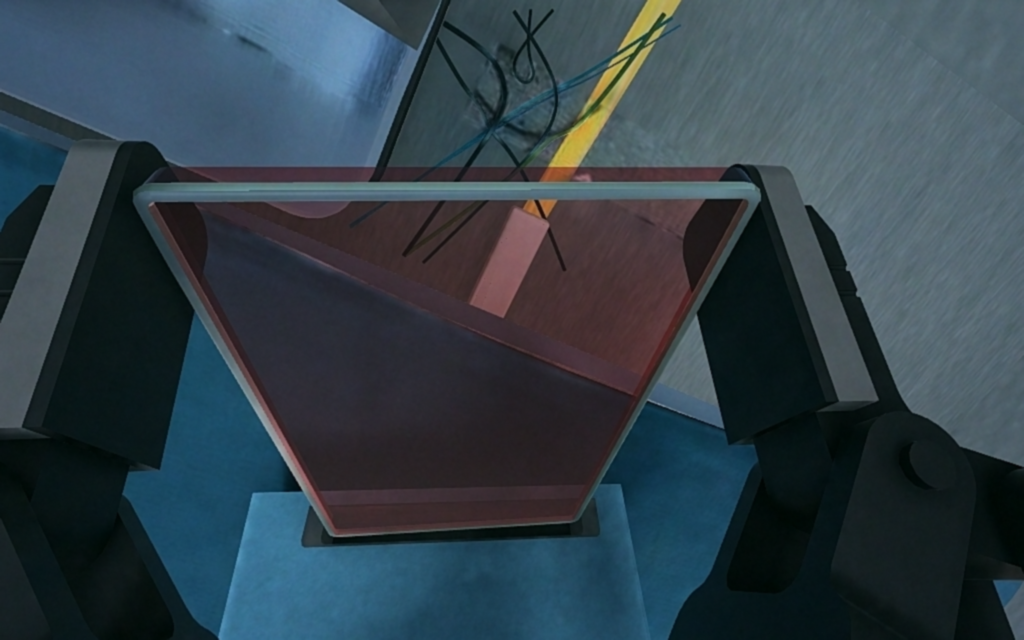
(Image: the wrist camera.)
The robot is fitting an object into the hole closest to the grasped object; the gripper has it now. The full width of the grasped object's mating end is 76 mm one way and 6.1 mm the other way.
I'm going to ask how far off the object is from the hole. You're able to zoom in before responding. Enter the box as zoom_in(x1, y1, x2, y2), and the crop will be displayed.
zoom_in(150, 30, 720, 600)
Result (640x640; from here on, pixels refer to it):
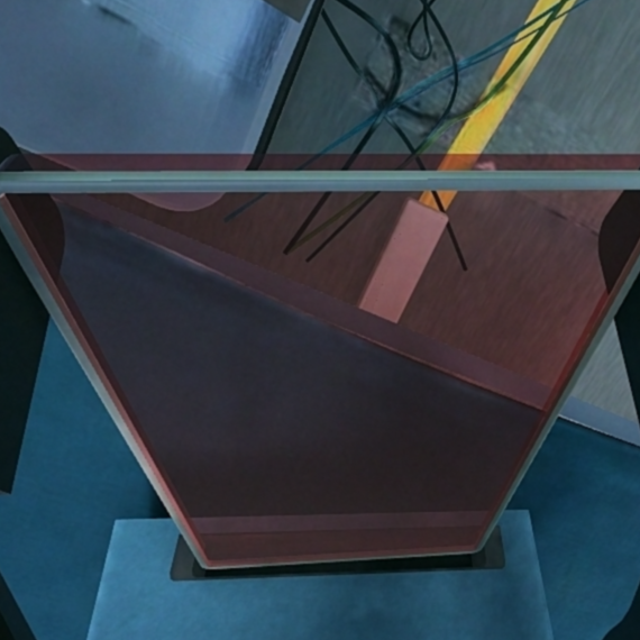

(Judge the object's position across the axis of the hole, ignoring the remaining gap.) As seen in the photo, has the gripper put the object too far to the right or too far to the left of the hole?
It has put it too far to the right.

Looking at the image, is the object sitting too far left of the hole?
No

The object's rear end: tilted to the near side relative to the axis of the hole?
No

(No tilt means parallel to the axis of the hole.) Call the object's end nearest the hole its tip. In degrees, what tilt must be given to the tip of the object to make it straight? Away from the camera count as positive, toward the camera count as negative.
+3.5°

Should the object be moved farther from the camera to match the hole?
Yes

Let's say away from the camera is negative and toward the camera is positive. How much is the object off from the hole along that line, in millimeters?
+0.7 mm

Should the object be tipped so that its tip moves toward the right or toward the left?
Its tip should move toward the left.

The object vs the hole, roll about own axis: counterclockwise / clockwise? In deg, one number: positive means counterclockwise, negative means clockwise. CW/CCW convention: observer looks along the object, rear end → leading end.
1.2

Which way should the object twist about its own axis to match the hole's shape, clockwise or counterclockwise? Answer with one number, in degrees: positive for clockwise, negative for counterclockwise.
1.2
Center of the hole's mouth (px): [343, 551]
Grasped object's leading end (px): [346, 551]
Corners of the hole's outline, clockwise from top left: [197, 536], [481, 528], [487, 566], [190, 577]
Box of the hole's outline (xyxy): [190, 528, 487, 577]
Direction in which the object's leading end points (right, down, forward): [-0.09, 0.66, 0.75]
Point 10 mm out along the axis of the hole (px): [344, 540]
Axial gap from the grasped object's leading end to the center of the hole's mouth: 2.5 mm
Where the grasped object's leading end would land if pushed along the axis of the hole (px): [346, 554]
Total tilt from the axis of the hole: 3.9°
